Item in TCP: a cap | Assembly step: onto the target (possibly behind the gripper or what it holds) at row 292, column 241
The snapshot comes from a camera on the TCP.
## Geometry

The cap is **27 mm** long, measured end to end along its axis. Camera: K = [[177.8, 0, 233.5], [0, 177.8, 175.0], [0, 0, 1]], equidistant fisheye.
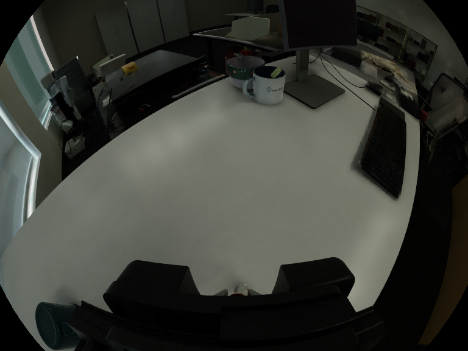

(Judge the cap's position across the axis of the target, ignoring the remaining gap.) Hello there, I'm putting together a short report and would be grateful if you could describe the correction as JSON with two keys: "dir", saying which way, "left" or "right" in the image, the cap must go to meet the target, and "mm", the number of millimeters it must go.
{"dir": "right", "mm": 2.9}
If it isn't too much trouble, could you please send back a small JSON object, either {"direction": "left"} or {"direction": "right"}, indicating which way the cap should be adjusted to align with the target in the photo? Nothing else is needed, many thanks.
{"direction": "right"}
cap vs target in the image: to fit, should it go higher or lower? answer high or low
high
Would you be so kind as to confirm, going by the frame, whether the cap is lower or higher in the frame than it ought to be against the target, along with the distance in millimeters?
Lower, 4.9 mm
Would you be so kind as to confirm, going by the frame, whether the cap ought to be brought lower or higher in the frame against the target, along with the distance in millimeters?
Higher, 4.9 mm
